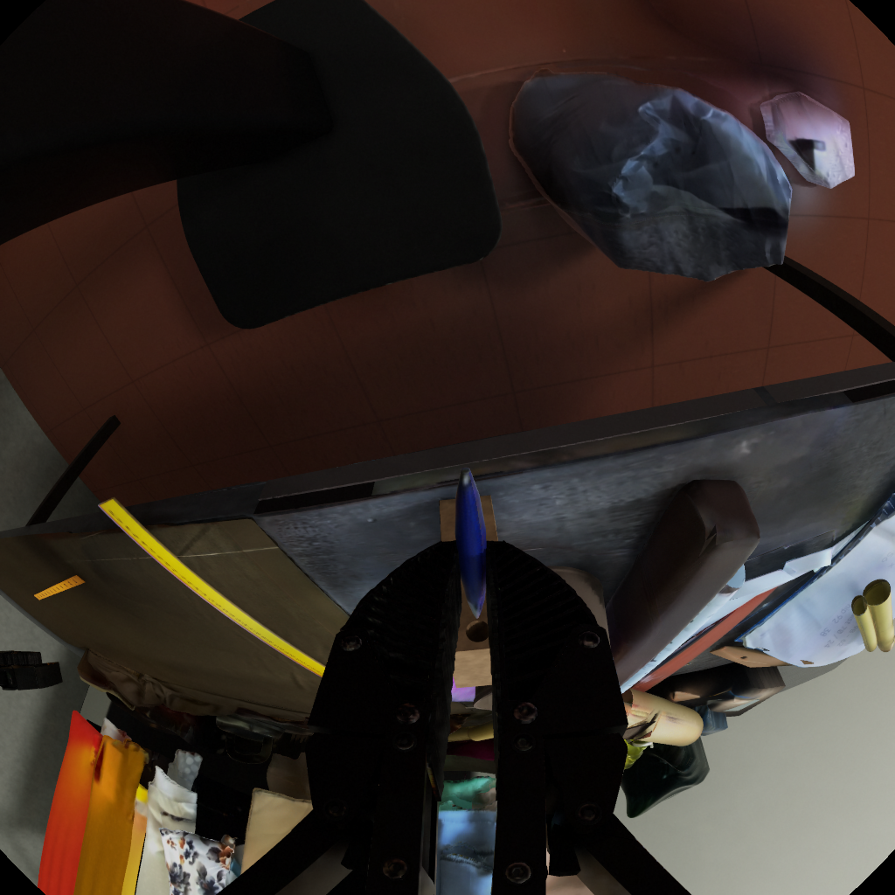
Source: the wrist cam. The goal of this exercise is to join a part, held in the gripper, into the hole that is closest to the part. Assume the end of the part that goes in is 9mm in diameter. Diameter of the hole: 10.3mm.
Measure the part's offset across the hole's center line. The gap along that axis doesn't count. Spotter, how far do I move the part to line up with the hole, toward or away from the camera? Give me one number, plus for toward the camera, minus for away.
+3.6 mm

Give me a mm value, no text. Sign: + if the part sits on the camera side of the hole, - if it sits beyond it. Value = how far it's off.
-3.6
